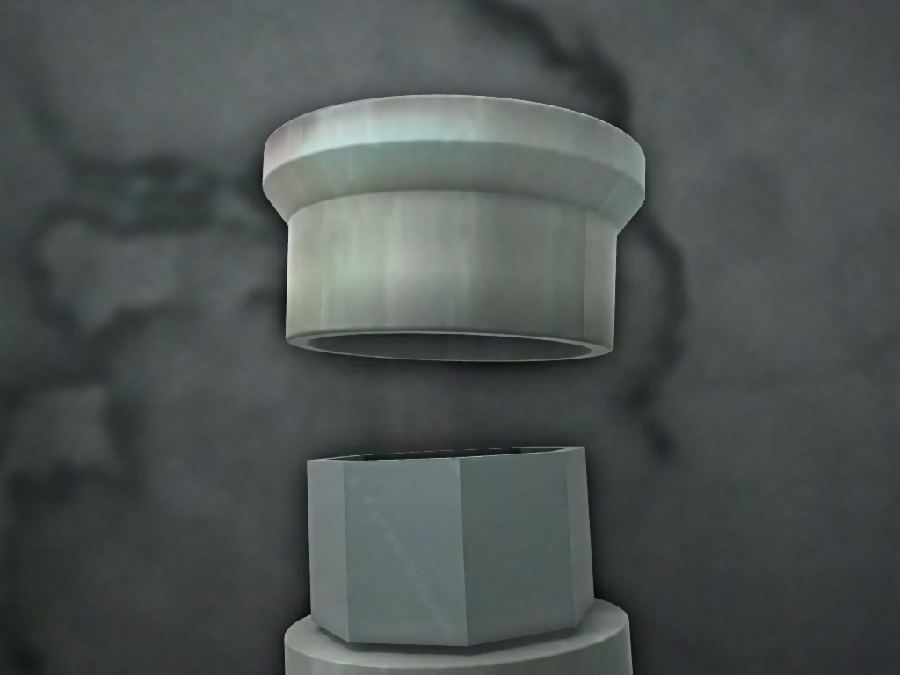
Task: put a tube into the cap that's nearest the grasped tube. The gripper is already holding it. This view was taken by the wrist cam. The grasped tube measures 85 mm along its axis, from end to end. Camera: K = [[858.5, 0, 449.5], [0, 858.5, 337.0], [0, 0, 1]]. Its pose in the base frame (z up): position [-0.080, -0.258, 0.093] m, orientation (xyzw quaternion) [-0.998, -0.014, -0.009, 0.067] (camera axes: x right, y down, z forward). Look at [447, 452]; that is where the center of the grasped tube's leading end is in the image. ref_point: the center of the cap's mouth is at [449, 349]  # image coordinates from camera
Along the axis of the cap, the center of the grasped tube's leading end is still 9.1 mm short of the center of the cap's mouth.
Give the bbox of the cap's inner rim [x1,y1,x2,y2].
[307, 333, 592, 360]

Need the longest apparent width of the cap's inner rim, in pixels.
285 px

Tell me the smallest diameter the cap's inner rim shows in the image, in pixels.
26 px

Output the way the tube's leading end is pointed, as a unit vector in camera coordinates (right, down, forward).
[-0.05, -0.99, 0.11]

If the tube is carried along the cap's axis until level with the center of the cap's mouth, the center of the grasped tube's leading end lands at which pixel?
[450, 347]

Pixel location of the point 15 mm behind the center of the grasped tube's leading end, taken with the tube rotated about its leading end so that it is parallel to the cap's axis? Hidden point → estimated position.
[442, 631]

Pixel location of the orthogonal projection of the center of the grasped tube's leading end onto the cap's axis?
[446, 452]

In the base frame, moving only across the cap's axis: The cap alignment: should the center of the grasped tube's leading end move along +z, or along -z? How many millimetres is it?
-z, 2 mm

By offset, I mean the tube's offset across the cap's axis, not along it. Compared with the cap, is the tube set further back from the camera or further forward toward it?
Further forward

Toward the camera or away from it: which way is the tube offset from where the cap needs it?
Toward

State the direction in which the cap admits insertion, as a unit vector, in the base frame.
[0.00, 1.00, 0.03]

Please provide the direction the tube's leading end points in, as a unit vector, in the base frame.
[-0.08, 1.00, 0.02]

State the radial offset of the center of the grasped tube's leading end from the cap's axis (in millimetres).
2 mm
